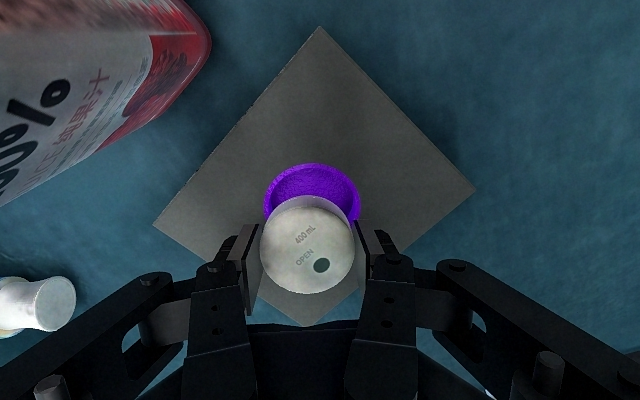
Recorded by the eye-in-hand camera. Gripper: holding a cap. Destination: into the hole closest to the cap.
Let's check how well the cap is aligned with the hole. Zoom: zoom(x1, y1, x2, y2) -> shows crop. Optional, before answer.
zoom(220, 130, 410, 320)
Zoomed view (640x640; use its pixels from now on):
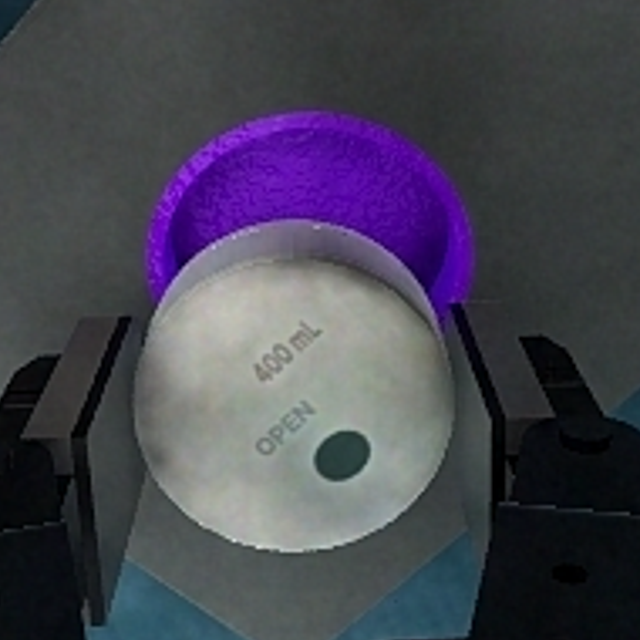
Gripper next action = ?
Swing the cap's rear end 9.5 degrees farther from the camera, pivoting on its leading end. Move the cap 2.1 mm right and 7.5 mm closer to the camera. Then slide it straight in.
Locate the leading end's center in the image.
(295, 359)
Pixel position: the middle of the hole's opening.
(310, 265)
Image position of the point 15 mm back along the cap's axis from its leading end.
(294, 404)
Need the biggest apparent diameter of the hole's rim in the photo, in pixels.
293 px
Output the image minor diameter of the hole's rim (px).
260 px
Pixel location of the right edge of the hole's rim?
(456, 266)
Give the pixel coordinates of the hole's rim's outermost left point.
(163, 265)
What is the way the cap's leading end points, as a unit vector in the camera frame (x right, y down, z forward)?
[-0.03, -0.28, 0.96]
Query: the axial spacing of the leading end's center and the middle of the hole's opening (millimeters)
13.7 mm
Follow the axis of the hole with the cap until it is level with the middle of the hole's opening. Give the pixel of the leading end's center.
(295, 310)
